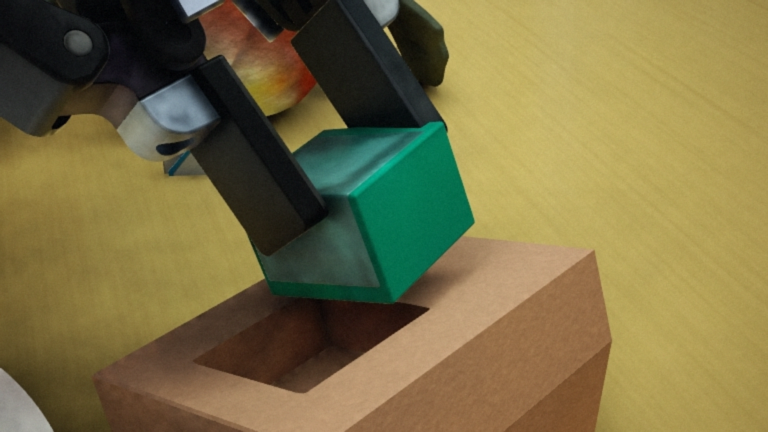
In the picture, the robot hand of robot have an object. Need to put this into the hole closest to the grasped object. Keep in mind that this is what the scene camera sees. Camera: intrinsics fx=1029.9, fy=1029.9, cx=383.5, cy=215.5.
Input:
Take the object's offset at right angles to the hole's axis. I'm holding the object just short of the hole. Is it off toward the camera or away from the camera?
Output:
It's off away from the camera.
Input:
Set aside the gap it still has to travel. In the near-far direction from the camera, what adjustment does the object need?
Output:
Move it nearer the camera.
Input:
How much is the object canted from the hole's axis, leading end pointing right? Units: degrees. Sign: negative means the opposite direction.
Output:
5
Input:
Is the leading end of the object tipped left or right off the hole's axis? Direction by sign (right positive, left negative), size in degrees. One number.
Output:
5
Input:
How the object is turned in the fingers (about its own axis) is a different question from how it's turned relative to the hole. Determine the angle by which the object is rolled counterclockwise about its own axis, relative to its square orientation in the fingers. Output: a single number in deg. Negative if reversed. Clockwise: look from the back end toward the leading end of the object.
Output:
8
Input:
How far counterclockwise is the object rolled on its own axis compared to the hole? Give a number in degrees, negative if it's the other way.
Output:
7
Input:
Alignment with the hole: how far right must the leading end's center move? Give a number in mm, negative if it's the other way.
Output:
-17.7
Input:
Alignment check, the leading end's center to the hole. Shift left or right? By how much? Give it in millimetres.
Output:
Left, 17.7 mm
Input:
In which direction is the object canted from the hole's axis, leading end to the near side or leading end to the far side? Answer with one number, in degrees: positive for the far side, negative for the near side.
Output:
4
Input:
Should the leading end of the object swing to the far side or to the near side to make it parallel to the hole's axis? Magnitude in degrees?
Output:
Near side, 4 degrees
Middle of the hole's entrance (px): (309, 335)
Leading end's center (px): (374, 259)
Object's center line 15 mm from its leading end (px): (352, 200)
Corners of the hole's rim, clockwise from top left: (189, 361), (315, 287), (432, 308), (302, 395)
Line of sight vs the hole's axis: 67 degrees
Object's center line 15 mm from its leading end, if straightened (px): (357, 196)
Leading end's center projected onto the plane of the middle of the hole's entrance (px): (382, 292)
